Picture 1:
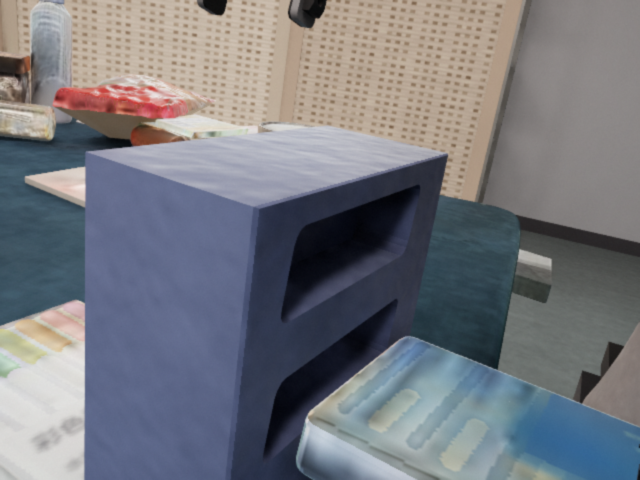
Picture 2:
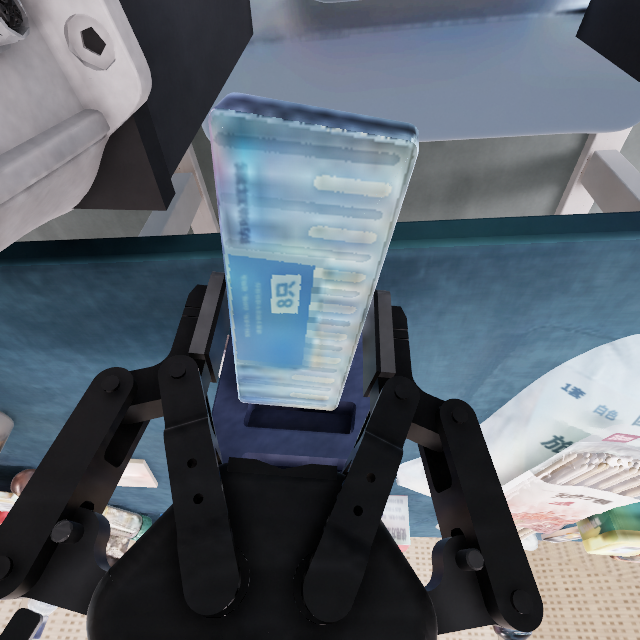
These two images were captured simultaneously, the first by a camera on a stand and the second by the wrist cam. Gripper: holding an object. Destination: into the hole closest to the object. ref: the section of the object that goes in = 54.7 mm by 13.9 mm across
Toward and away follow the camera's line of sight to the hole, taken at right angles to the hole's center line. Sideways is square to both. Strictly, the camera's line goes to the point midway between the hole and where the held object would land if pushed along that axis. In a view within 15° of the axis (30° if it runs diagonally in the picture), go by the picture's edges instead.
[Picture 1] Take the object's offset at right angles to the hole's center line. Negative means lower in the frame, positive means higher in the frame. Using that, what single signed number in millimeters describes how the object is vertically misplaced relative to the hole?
-3.7 mm
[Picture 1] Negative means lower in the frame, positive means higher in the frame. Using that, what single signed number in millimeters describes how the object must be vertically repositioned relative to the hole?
+3.7 mm
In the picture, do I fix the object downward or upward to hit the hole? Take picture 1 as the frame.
Fix it upward in the picture.
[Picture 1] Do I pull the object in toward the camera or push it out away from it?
Pull it in toward the camera, 10.3 mm.
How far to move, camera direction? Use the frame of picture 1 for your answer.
10.3 mm toward the camera.
